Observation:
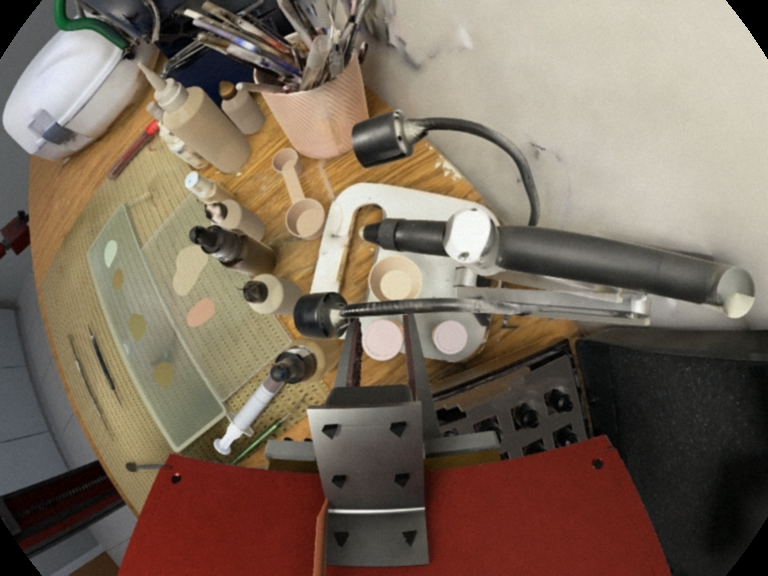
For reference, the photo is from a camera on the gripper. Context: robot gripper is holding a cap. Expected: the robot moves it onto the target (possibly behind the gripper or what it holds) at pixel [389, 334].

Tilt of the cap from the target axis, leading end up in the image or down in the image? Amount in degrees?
Can't tell exactly from this view: somewhere between 4.0 degrees down and 32.0 degrees down. I'd look again from closer, or from another side.

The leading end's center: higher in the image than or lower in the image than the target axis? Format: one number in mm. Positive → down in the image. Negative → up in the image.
1.7

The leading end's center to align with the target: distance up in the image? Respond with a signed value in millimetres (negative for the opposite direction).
1.7

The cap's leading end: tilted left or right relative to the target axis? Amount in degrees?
Unclear from this view: somewhere between 4.0 degrees left and 25.0 degrees right. A closer look or another angle would help.

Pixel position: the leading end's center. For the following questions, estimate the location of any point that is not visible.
(382,340)

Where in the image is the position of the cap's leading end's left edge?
(362,340)

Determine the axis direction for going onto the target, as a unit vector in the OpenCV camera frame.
[0.06, 0.10, 0.99]

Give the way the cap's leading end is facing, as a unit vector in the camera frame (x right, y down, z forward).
[0.06, 0.24, 0.97]

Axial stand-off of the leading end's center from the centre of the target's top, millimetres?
Can't tell exactly when looking along the axis: probably 28 to 50 mm. A side view would help.

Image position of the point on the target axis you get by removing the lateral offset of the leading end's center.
(386,337)

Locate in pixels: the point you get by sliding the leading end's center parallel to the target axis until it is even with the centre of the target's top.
(385,337)

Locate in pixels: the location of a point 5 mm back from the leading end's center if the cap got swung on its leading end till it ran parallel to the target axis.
(382,341)
